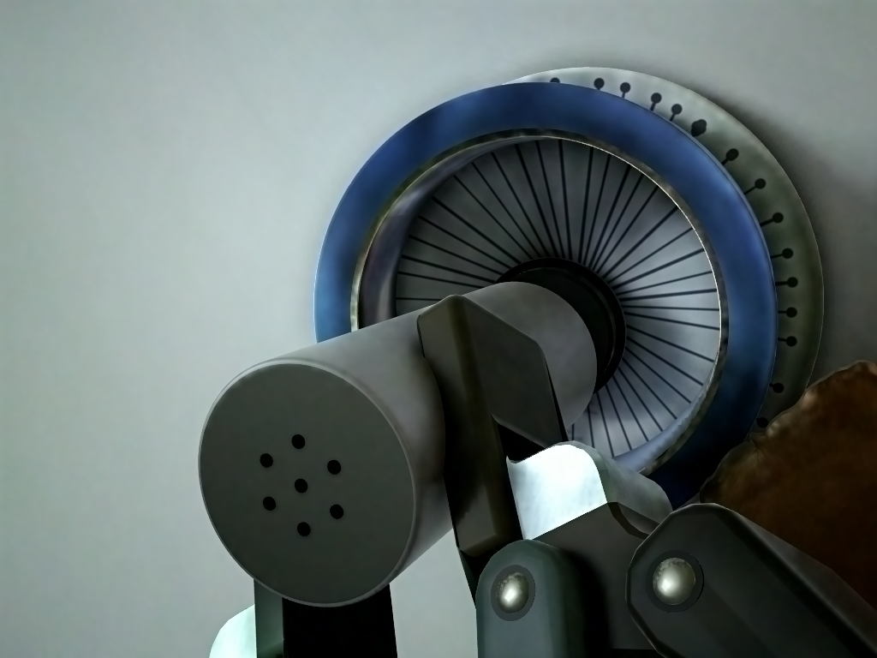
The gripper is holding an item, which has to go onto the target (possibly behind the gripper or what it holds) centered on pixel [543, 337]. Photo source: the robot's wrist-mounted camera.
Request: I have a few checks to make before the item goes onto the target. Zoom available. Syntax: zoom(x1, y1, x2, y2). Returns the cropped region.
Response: zoom(170, 130, 670, 630)
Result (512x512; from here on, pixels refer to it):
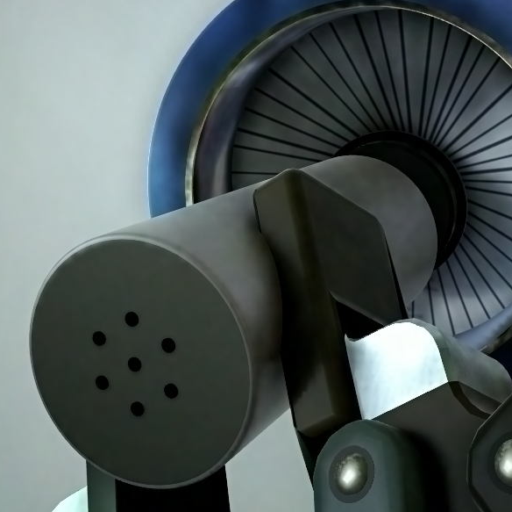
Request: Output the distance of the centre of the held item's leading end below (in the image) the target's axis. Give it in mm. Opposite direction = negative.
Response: +0.5
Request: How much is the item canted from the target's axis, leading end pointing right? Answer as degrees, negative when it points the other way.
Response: +6
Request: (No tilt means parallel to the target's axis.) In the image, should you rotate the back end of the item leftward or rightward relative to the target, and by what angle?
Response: Rightward, 6°
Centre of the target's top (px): (383, 212)
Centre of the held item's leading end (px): (355, 238)
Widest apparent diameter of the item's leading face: 167 px
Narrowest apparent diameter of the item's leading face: 154 px
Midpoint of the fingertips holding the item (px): (229, 256)
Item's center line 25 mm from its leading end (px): (305, 267)
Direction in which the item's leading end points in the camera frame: [0.41, -0.16, 0.90]
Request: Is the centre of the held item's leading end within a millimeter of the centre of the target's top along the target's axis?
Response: No
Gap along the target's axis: 25.3 mm
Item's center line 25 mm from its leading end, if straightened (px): (321, 267)
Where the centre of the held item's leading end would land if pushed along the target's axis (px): (382, 215)
